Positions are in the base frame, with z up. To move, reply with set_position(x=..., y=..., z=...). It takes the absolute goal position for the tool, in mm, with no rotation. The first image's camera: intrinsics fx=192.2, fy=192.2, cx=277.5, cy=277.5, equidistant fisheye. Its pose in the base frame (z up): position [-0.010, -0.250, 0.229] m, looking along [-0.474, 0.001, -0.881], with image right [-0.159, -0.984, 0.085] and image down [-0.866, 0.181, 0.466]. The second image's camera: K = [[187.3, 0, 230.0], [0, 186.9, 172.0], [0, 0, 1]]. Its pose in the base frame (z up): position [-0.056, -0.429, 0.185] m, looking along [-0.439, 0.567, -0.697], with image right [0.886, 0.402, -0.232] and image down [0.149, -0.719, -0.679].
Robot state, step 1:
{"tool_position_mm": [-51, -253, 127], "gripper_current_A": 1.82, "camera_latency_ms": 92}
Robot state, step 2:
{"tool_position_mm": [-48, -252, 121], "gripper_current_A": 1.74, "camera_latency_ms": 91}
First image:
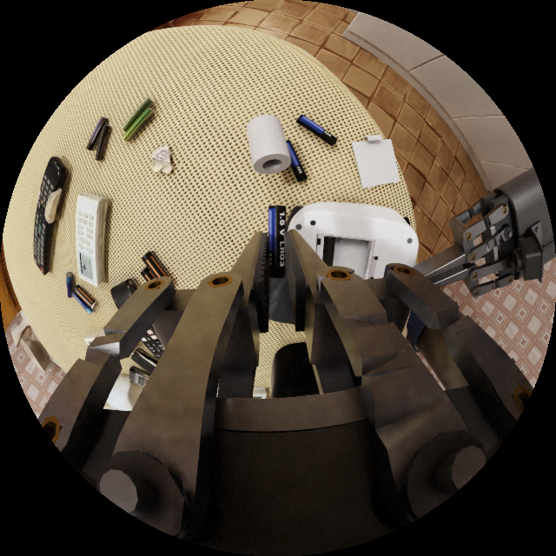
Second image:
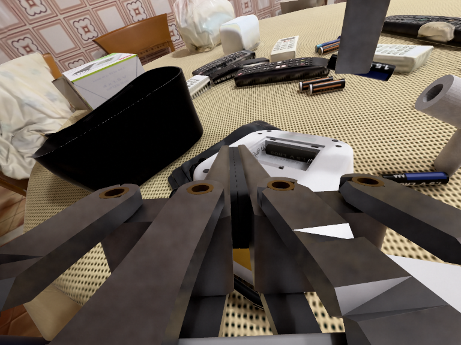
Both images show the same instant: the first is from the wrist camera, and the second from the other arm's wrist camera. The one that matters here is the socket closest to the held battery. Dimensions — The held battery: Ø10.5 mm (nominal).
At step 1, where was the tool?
[-51, -253, 127]
